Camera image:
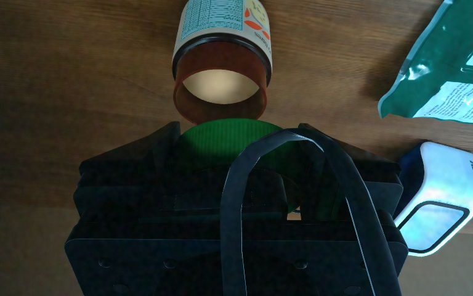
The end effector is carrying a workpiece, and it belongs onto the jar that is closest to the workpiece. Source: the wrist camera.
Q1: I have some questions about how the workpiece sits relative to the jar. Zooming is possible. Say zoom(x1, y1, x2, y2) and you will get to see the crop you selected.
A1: zoom(90, 0, 370, 280)
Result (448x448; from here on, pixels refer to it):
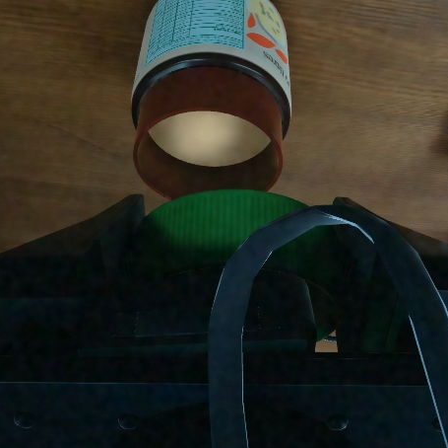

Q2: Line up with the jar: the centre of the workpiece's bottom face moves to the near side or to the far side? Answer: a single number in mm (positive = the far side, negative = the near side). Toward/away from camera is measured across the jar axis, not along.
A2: 10.8

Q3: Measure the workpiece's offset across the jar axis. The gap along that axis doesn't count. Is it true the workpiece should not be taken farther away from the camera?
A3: No

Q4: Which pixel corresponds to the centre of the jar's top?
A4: [207, 163]

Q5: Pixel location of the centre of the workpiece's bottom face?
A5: [235, 251]

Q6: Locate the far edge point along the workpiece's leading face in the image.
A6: [231, 298]

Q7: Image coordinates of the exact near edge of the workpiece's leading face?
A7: [242, 188]

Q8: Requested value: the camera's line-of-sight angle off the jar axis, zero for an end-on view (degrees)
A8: 49°

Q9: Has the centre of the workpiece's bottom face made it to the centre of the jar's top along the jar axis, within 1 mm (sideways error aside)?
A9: No

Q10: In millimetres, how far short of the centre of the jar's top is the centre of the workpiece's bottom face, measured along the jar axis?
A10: 47.6 mm

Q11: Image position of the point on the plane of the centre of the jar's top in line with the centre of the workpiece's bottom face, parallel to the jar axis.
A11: [238, 146]

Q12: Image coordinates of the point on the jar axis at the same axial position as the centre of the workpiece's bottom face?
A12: [201, 267]

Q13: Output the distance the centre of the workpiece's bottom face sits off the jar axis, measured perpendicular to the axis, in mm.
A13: 15.8 mm
